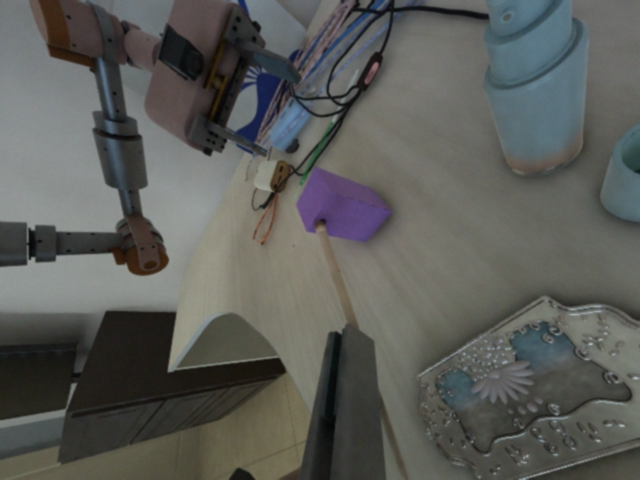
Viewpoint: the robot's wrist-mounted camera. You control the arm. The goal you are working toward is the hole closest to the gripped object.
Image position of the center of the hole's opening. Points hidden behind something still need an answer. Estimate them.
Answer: x=321, y=223

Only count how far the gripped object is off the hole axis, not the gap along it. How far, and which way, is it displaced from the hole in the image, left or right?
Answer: 2.1 mm left

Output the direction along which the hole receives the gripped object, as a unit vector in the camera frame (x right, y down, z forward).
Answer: [-0.31, -0.70, 0.64]

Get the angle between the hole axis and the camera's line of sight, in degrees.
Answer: 46°

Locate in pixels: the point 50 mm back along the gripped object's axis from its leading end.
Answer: x=335, y=271

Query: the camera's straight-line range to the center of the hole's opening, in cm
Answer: 18.9 cm

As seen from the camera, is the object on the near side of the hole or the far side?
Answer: near

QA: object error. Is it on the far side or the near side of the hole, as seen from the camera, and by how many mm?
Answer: Near side, 4.1 mm

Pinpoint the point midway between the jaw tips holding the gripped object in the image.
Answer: x=350, y=337

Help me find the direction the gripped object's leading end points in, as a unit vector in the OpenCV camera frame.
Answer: [-0.26, -0.81, 0.53]

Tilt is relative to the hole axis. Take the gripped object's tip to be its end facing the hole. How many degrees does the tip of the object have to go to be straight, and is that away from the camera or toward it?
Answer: 8°, away from the camera

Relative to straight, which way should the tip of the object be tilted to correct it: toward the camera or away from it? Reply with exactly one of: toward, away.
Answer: away

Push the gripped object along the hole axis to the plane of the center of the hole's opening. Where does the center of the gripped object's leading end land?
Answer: x=317, y=221

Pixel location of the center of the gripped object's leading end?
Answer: x=318, y=222

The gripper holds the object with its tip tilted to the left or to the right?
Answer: The tip is tilted to the right.

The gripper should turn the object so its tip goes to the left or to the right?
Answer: So the tip goes to the left.

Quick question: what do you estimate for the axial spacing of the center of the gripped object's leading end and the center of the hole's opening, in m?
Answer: 0.0010 m
